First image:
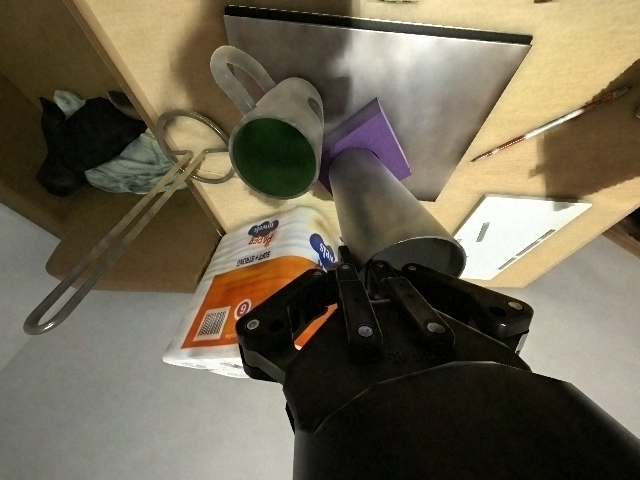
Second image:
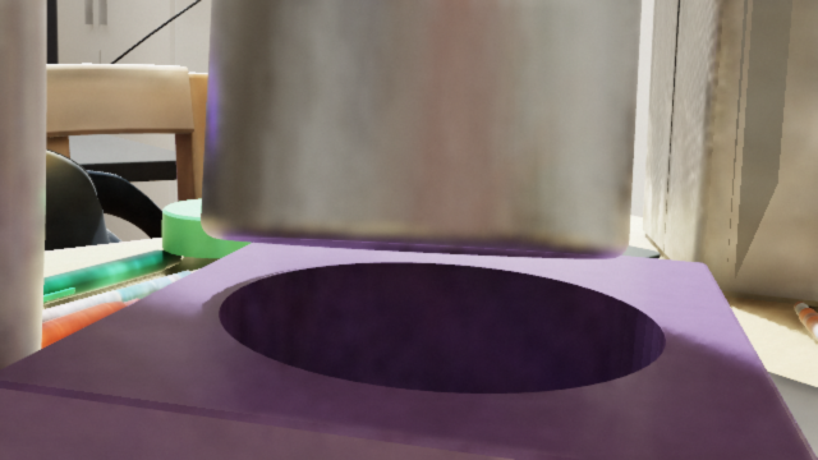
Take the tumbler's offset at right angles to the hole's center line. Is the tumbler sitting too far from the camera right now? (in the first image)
No
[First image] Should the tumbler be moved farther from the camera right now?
Yes
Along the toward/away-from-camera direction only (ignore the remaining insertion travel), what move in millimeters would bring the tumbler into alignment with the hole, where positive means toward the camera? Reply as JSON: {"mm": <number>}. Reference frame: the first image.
{"mm": -5}
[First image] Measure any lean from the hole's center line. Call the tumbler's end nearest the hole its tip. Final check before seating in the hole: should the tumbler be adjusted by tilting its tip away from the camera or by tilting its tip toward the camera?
It should be adjusted by tilting its tip 8.5° toward the camera.
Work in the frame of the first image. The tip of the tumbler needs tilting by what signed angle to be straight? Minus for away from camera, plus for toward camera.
+8.5°
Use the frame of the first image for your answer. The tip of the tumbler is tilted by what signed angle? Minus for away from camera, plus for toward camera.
-8.5°
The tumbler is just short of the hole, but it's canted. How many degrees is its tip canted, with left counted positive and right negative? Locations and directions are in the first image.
+10.2°
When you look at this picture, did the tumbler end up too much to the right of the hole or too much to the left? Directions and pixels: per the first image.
left
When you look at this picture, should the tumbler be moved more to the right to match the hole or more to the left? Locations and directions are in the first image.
right
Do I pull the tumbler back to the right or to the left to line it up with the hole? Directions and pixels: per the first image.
right
